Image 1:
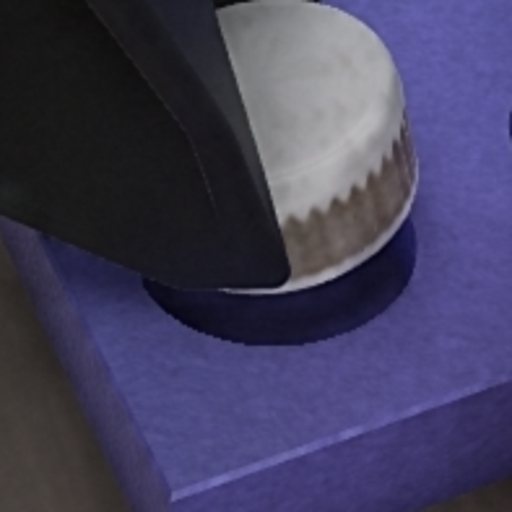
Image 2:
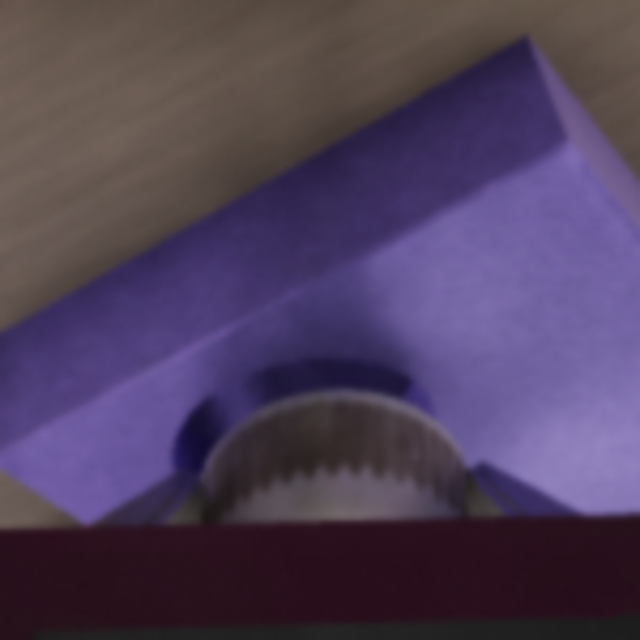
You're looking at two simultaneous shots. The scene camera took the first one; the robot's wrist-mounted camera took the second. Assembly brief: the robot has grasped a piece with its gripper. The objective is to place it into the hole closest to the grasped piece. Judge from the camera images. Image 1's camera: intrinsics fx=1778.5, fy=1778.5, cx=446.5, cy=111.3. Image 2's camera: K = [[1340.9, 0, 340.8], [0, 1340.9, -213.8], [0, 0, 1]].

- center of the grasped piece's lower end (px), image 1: (279,187)
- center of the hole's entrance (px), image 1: (276,242)
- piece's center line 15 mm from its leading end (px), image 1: (254,88)
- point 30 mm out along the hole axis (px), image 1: (276,21)
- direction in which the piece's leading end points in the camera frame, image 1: [0.11, 0.71, 0.70]
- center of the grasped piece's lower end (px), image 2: (334,489)
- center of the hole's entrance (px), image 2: (305,443)
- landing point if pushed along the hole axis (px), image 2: (327,440)
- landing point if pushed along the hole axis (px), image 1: (279,227)
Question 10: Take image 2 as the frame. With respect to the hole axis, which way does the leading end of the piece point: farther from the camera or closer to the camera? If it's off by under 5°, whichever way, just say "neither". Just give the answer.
farther
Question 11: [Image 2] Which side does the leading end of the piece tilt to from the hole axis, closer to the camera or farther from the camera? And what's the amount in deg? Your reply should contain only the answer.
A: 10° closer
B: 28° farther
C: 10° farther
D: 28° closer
C
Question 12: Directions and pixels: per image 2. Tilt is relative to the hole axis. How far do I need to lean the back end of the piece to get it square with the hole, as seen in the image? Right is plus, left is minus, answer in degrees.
6°
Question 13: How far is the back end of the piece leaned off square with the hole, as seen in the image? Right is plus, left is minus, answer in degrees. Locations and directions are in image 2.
-6°
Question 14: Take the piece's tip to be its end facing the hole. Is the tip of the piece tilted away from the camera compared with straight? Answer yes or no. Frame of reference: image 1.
yes
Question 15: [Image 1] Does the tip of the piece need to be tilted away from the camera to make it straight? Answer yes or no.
no
